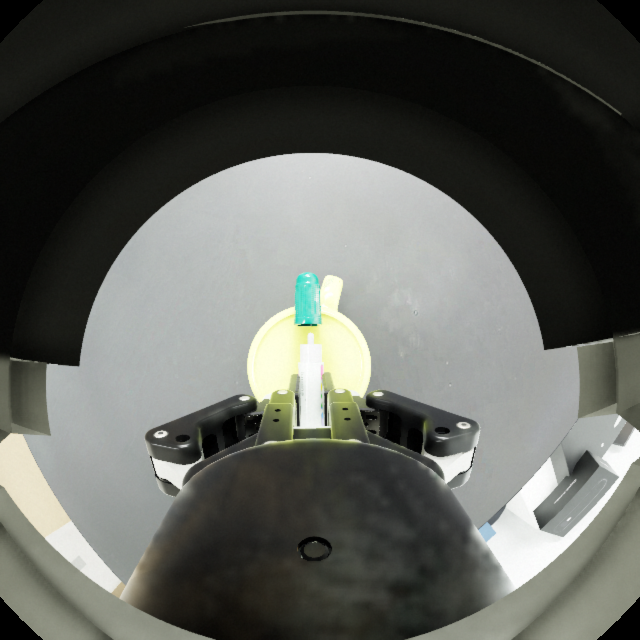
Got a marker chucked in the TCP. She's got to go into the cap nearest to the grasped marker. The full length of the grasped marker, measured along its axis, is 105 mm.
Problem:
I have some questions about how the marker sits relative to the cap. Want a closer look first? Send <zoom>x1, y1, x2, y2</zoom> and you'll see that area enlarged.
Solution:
<zoom>260, 300, 360, 400</zoom>
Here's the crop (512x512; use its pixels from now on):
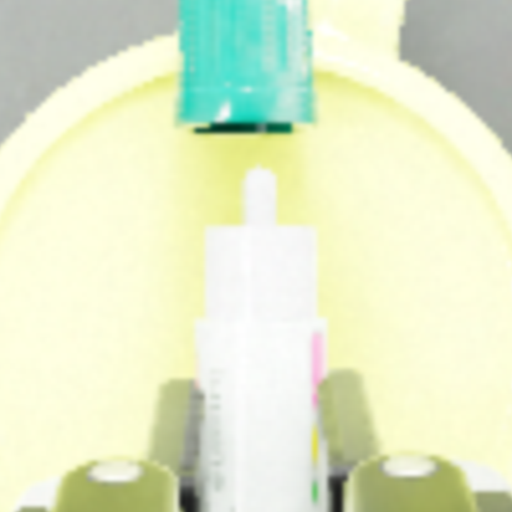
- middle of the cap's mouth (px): (246, 129)
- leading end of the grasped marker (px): (259, 167)
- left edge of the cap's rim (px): (186, 130)
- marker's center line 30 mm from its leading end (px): (264, 410)
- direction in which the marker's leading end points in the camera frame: [-0.02, -0.99, 0.11]
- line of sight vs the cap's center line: 85°
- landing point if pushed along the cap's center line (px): (259, 127)
